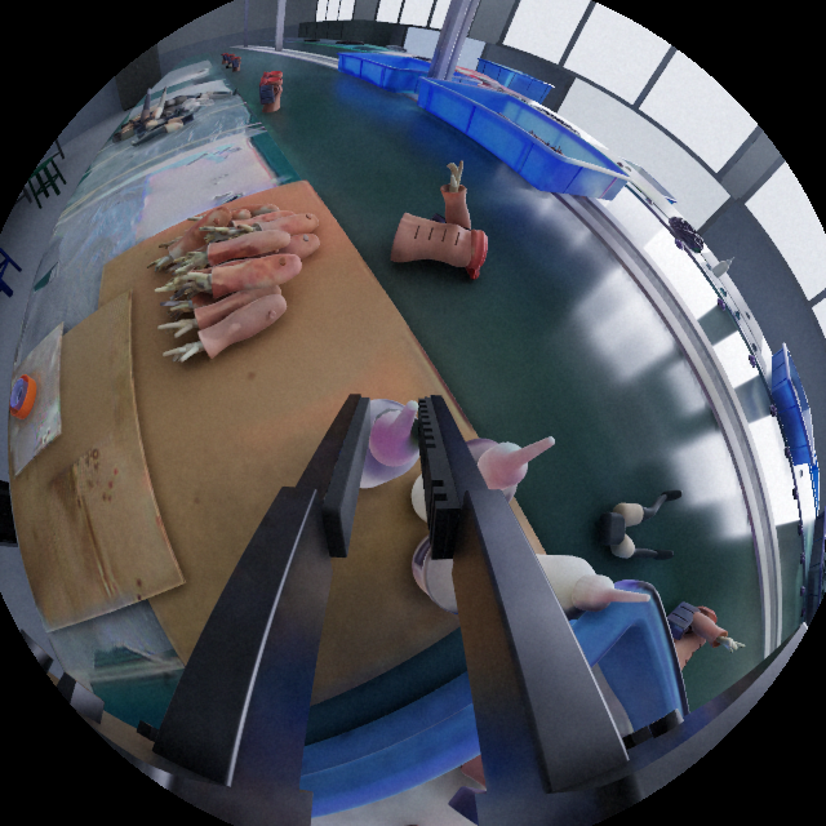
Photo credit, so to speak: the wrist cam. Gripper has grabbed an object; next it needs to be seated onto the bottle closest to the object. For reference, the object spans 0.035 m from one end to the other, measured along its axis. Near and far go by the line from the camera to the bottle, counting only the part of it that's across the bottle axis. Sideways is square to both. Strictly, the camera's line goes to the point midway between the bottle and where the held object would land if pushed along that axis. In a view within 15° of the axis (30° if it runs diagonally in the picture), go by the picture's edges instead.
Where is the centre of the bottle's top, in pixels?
[392, 425]
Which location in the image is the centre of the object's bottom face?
[393, 443]
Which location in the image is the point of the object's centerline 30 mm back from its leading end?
[407, 412]
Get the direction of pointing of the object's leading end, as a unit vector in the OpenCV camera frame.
[-0.18, 0.34, 0.92]
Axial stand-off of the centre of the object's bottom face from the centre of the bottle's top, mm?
1.4 mm
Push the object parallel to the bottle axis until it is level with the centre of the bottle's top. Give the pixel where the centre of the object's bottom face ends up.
[392, 443]
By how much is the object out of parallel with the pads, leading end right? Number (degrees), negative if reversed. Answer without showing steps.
-8
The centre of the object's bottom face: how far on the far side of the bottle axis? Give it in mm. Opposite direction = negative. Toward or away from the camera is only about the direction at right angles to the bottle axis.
-6.1
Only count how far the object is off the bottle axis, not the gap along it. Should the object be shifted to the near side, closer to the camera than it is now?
No
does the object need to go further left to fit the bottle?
yes
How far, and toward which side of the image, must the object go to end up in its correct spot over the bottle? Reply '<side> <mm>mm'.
left 3.0mm
